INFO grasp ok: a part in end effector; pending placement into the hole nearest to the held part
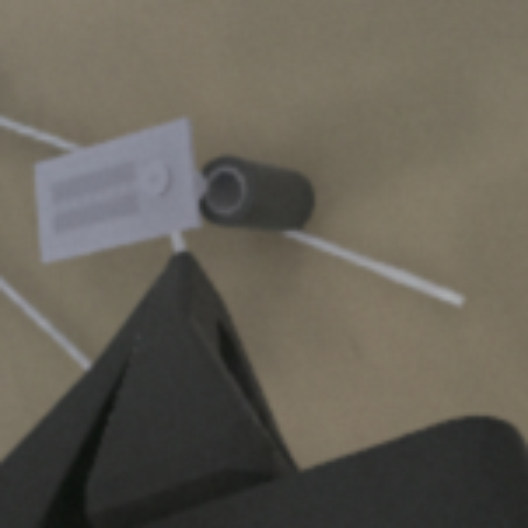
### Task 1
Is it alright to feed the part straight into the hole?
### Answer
Not yet. Tilt the part's back end 6° toward the viewer, pivoting on its leading end. Then guide it straight in.
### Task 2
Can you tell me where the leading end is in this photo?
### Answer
(193, 186)
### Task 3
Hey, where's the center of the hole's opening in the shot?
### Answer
(224, 190)
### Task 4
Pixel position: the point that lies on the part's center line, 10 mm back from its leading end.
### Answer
(160, 180)
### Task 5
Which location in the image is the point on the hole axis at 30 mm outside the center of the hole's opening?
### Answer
(141, 176)
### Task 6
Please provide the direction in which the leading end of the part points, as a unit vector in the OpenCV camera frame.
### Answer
[0.57, 0.10, 0.82]
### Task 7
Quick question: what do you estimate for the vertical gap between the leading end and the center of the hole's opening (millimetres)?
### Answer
11.5 mm
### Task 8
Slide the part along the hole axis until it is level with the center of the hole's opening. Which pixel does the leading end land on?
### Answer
(222, 191)
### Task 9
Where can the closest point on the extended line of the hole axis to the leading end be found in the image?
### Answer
(195, 185)
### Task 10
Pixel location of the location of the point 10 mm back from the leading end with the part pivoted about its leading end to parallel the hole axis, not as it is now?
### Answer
(165, 182)
